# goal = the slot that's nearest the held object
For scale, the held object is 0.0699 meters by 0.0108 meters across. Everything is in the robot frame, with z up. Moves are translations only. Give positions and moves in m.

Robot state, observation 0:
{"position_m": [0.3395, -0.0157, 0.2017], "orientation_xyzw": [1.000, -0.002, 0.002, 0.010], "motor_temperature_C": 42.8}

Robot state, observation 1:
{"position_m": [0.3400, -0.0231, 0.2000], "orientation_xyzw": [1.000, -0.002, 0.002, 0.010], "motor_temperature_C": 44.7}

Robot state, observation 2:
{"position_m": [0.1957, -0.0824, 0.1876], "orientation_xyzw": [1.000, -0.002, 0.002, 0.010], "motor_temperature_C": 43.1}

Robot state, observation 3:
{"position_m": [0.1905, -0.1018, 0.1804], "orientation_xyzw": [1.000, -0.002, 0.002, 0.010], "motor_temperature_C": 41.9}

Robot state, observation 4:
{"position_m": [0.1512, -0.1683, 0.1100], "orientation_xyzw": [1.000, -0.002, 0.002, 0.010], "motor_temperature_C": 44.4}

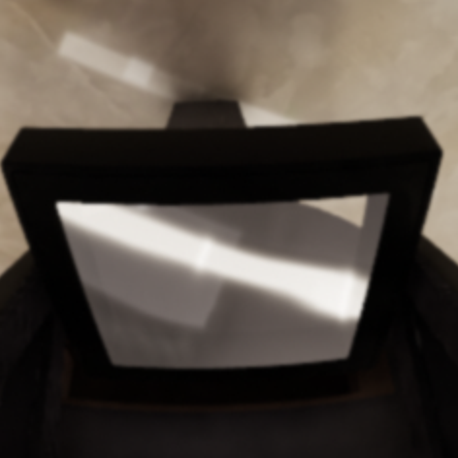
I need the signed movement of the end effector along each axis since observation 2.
[-0.0445, -0.0859, -0.0776]
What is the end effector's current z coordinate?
0.1100
